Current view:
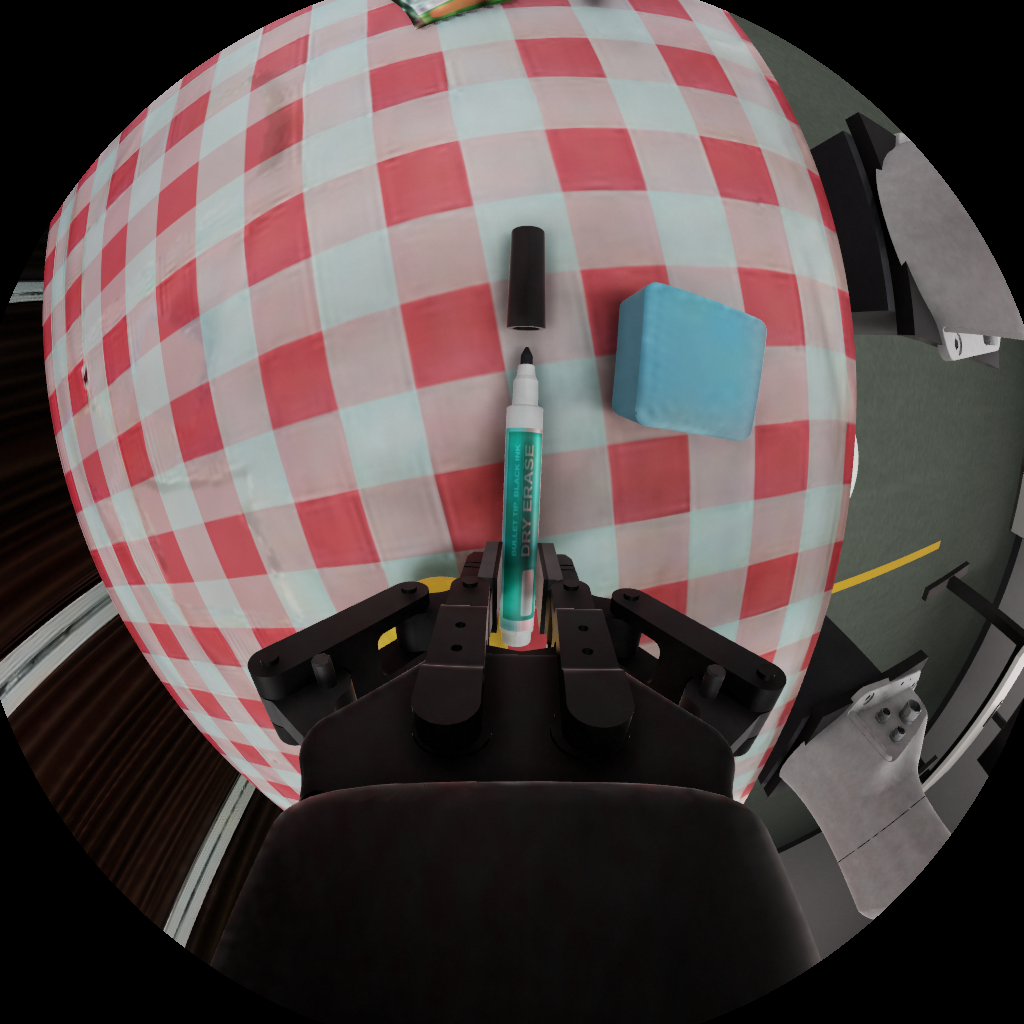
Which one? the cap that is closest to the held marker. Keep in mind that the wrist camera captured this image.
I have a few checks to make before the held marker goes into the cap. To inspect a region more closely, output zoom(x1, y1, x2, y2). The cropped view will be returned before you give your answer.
zoom(480, 310, 590, 420)
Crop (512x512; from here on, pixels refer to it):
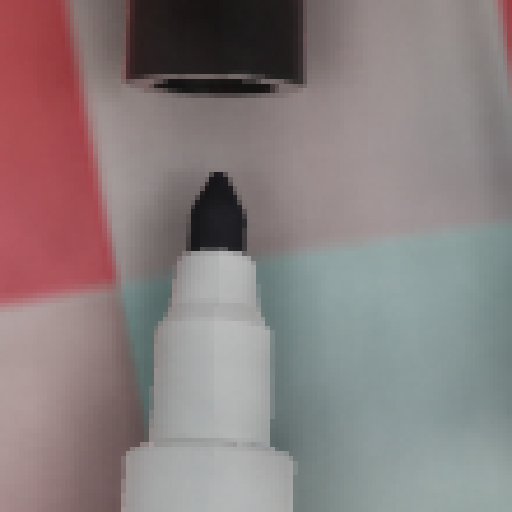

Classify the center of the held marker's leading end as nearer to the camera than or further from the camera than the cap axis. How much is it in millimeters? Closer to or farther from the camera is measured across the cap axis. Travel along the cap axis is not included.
Hard to tell from this view: somewhere between 5.0 mm nearer and 9.0 mm further. I'd look again from closer, or from another side.

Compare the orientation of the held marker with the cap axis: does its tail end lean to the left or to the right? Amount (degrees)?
0 deg

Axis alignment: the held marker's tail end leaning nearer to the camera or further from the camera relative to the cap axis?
Nearer

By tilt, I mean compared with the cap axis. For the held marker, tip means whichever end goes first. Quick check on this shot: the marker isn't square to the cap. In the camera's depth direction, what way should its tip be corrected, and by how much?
Toward the camera, 14°
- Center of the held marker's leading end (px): [219, 173]
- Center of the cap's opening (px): [214, 86]
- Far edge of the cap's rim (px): [214, 93]
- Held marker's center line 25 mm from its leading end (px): [210, 440]
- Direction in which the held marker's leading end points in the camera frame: [0.04, -0.99, -0.11]
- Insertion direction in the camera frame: [0.02, -0.94, -0.35]
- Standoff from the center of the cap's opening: 7.8 mm
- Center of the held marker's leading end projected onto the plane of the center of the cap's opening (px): [221, 89]
